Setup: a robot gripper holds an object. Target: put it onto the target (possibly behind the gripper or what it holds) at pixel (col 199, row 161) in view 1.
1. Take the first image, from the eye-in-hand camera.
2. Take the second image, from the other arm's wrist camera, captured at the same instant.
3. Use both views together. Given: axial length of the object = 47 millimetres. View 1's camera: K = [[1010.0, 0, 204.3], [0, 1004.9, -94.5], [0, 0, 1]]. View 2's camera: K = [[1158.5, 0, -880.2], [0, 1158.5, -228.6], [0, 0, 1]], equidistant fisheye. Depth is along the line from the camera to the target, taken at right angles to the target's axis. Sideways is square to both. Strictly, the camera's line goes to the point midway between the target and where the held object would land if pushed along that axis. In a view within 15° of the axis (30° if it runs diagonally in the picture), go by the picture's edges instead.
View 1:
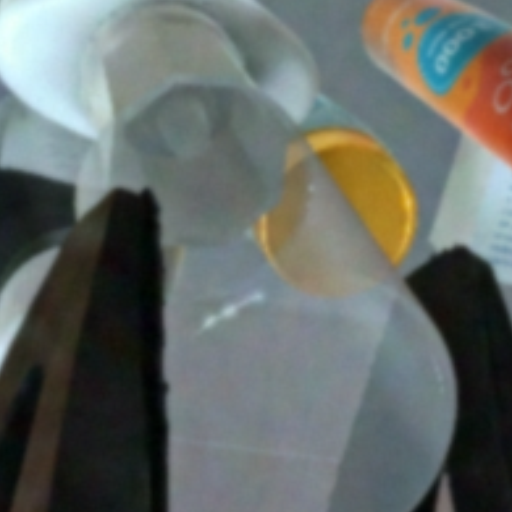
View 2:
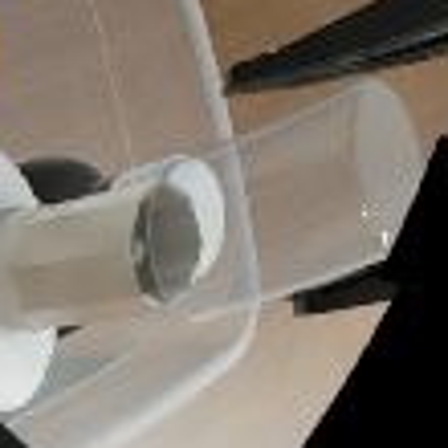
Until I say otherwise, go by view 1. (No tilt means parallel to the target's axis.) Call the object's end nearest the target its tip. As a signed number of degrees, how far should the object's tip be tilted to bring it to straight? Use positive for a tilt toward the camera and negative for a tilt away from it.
-6°

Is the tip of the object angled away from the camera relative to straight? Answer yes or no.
no

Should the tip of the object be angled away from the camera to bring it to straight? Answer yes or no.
yes

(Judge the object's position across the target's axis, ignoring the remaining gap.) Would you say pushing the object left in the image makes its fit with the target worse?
Yes

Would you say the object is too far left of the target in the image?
Yes

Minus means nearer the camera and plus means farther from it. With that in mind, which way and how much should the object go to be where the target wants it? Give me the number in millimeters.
-2 mm
